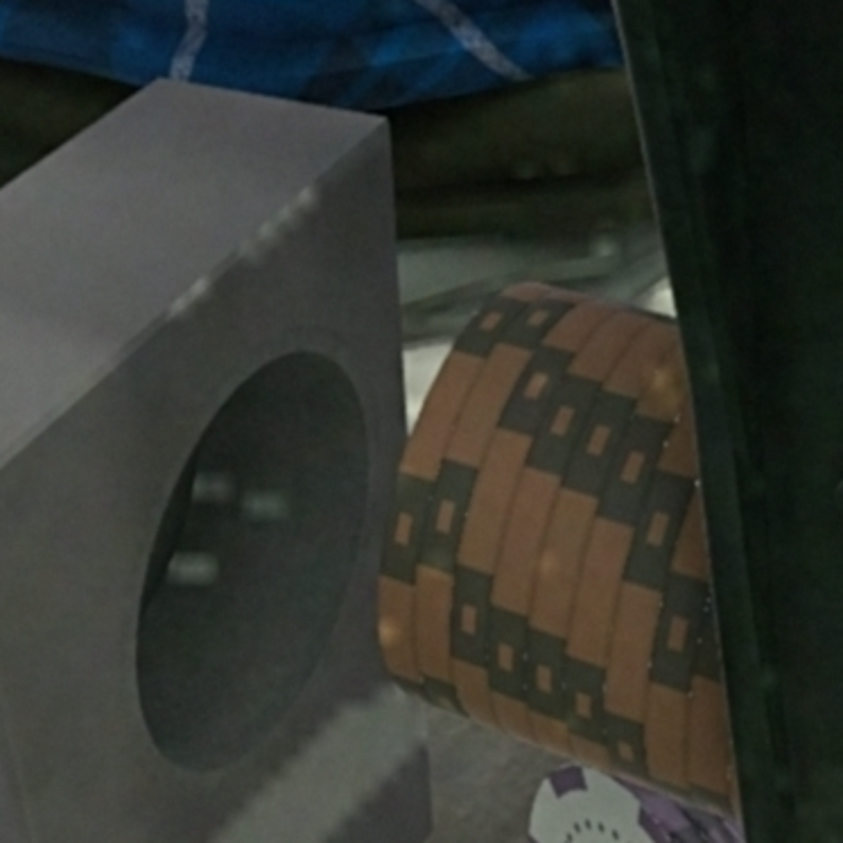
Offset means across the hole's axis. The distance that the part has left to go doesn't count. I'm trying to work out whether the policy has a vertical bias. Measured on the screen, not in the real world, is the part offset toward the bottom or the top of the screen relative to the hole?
Top
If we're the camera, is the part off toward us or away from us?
toward us
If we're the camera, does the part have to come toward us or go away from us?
away from us
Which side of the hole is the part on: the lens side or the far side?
the lens side
